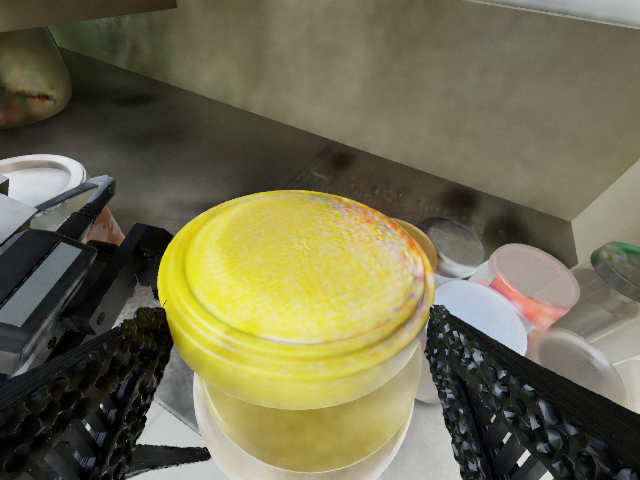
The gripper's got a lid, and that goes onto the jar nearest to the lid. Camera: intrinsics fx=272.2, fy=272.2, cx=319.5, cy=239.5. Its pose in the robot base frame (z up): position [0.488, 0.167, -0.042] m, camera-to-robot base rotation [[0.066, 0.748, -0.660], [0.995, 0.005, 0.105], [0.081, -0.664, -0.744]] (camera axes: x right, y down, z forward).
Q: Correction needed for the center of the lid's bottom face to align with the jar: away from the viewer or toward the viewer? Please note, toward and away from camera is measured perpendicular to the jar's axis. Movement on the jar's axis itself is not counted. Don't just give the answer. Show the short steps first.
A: Bottom at (301,278), jar at (310,324)
Gap along the axis ≈ 14.3 mm
Pushed straight on, it lands at (300,293)
Its miss has a component of 30.1 px away from the viewer
Scale that way ≈ 1.79 px/mm
Offset = 30.1 / 1.79 = 16.8 mm
=> toward

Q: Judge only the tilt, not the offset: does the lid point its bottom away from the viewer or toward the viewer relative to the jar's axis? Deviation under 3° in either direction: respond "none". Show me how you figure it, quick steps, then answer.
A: If it were straight, the lid would be seen about 34° from end-on
It's seen about 45° from end-on
Its top leans 45 - 34 = 11° away from the viewer, so its bottom points toward the viewer
=> toward

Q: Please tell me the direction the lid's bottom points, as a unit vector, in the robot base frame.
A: [0.20, -0.02, -0.98]

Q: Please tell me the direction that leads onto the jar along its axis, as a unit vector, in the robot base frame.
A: [0.00, 0.00, -1.00]

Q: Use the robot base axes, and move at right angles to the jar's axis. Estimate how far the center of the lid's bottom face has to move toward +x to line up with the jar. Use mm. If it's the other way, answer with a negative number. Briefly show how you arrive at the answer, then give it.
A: Move to the right ≈ 6.6 mm, along [0.11, 0.99, 0.00]
Move away from the viewer ≈ -16.8 mm, along [-0.99, 0.11, 0.00]
x: 6.6 × 0.11 + -16.8 × -0.99 = 17.4 mm
=> 17.4

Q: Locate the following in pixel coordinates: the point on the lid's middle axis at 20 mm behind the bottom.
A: (303,246)

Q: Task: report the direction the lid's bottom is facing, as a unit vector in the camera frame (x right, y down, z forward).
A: [-0.09, 0.80, 0.59]

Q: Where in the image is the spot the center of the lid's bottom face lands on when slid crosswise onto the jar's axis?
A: (312,311)
